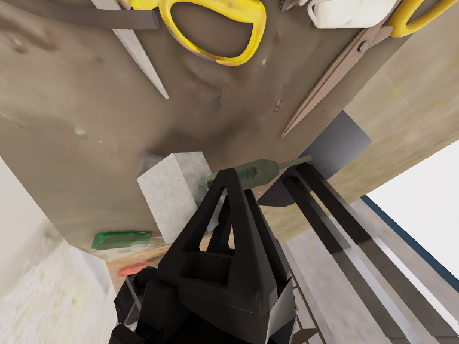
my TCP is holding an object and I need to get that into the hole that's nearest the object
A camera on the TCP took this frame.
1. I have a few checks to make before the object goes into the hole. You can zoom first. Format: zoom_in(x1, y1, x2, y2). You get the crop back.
zoom_in(170, 120, 310, 260)
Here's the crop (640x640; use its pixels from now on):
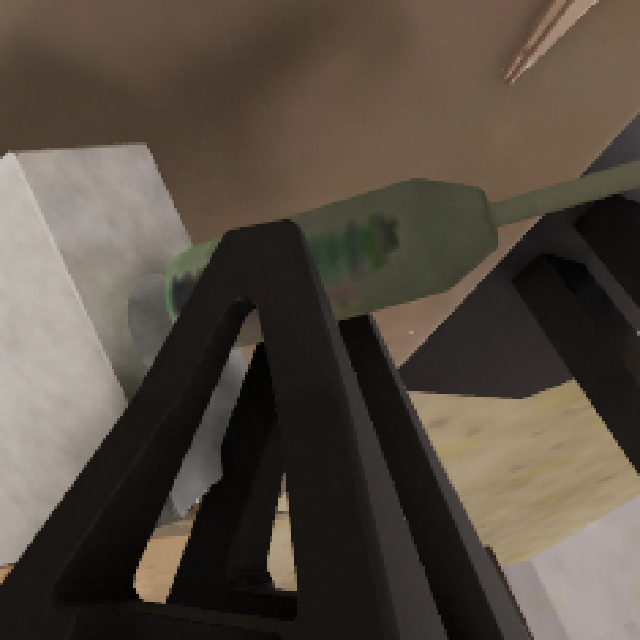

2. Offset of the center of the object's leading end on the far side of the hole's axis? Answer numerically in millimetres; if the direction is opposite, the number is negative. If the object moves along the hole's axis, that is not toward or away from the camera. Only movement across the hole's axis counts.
3.2

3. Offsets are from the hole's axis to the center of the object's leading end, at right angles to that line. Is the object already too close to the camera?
No

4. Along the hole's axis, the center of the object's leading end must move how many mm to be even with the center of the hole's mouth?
5.3 mm

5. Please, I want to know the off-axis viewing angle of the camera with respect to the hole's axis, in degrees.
51 degrees

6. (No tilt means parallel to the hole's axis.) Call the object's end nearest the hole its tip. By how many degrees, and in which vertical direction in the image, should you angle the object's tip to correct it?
7° down

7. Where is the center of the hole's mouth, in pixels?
(171,329)

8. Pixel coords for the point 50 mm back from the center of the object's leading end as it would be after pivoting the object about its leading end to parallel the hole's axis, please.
(418,201)

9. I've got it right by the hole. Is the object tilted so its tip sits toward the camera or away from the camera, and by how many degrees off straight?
Tip toward the camera, 3°

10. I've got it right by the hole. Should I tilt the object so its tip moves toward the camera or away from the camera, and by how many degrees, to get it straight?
Tip away from the camera, 3°

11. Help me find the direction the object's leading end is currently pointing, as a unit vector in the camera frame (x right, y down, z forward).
[-0.87, 0.28, 0.41]

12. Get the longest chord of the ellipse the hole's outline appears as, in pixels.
118 px

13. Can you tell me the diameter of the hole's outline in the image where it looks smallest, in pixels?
75 px

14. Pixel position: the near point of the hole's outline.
(134,346)

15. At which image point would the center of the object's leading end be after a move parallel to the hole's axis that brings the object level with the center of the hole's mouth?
(174,311)
